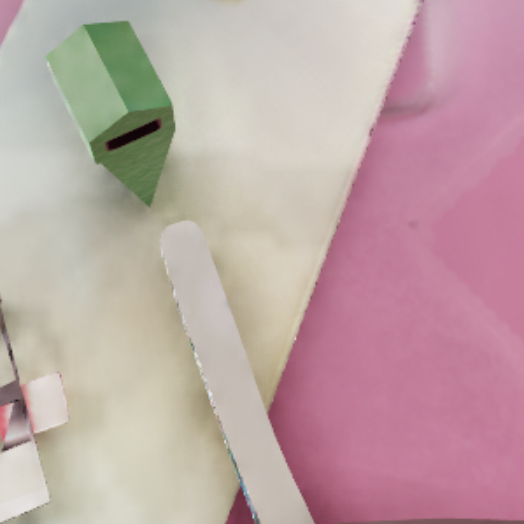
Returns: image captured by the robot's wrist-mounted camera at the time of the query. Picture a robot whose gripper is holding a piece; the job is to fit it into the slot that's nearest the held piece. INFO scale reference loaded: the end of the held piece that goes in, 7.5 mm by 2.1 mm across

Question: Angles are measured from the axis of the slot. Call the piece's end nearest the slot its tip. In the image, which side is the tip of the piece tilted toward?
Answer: Right

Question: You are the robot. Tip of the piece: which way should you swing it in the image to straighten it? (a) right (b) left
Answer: b

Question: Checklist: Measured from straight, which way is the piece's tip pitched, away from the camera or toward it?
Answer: The tip is pitched 5° toward the camera.

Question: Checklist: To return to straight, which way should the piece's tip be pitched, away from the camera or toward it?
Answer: The tip should be pitched 5° away from the camera.

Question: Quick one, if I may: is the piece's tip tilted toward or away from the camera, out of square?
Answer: Toward

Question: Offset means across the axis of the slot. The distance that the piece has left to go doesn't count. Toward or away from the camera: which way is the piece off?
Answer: Away from the camera

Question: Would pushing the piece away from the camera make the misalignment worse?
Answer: Yes

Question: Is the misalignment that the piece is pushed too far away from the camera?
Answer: Yes
